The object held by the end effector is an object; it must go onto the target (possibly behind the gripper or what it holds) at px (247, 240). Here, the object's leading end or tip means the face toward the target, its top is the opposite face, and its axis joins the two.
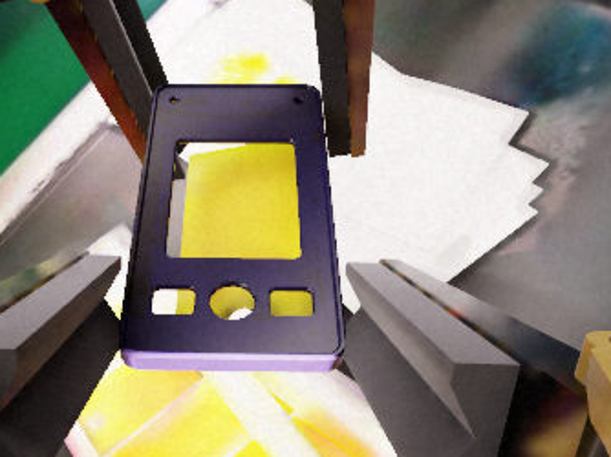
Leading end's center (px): (233, 214)
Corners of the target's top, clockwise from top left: (188, 154), (318, 132), (320, 348), (169, 358)
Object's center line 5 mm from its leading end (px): (234, 200)
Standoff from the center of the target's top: 21.5 mm
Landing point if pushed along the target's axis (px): (250, 259)

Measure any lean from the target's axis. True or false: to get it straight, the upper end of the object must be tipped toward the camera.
True

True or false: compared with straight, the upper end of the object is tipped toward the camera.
False

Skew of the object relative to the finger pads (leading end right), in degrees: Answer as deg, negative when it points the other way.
1

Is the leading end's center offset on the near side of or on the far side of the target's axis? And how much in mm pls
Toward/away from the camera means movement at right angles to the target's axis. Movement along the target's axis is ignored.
7.5 mm to the near side

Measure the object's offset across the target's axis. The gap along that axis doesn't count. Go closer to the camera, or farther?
Farther.

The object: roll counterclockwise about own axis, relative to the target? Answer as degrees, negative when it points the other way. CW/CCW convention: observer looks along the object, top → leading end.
3

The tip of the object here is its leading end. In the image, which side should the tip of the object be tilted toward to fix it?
Right
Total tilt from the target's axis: 17°
